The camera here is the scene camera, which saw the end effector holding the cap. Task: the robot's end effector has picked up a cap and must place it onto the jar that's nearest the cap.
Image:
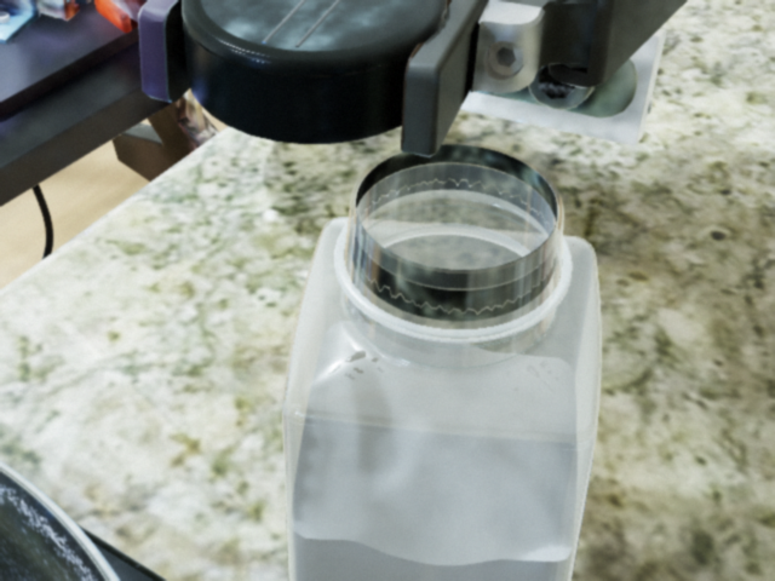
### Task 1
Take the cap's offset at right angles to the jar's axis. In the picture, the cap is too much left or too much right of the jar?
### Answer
Too much left
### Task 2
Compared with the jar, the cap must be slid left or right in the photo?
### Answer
Right
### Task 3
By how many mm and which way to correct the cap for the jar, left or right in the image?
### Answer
31.8 mm right
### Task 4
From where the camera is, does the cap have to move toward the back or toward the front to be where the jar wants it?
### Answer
front
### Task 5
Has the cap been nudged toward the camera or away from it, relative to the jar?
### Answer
Away from it
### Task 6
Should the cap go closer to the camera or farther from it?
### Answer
Closer
